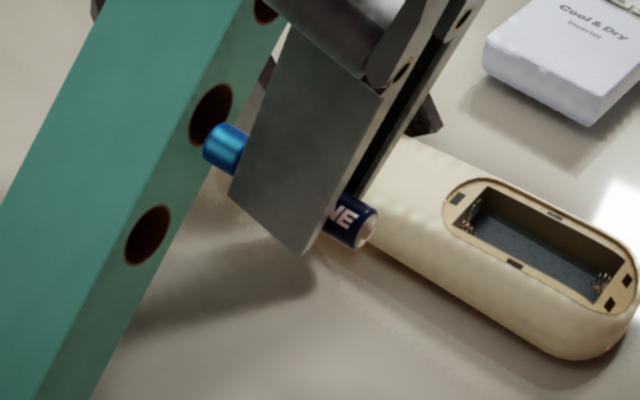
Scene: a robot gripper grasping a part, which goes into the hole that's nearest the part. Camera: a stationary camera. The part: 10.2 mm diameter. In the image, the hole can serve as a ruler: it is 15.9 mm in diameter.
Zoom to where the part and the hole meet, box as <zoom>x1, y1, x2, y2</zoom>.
<zoom>100, 30, 270, 200</zoom>
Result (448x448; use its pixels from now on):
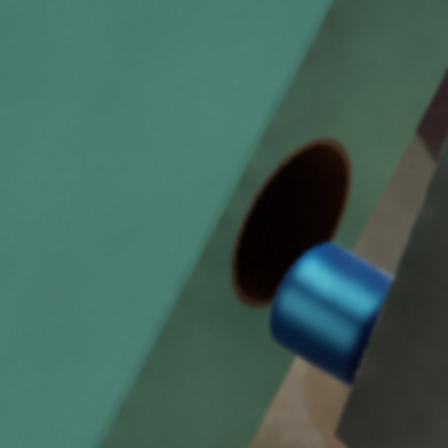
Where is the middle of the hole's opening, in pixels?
(292, 223)
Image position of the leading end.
(302, 291)
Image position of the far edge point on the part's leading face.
(325, 303)
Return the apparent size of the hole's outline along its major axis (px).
174 px
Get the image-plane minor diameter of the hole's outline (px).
82 px
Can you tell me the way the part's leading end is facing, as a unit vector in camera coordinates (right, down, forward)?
[-0.80, -0.48, 0.36]
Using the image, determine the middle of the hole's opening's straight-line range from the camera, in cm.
28.2 cm
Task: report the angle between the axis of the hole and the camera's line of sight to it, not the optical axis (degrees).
62°
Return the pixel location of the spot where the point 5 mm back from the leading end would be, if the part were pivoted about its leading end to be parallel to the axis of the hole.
(346, 316)
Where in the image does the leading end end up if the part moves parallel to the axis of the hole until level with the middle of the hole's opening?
(229, 249)
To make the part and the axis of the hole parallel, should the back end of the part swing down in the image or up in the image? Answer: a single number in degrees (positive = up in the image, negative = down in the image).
+1
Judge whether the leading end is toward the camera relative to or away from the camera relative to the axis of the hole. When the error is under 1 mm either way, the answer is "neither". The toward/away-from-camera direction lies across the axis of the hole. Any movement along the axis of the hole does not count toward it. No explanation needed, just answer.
Toward
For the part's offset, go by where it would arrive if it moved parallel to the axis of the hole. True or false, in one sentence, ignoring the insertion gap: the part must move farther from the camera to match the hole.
True, it must move farther from the camera.
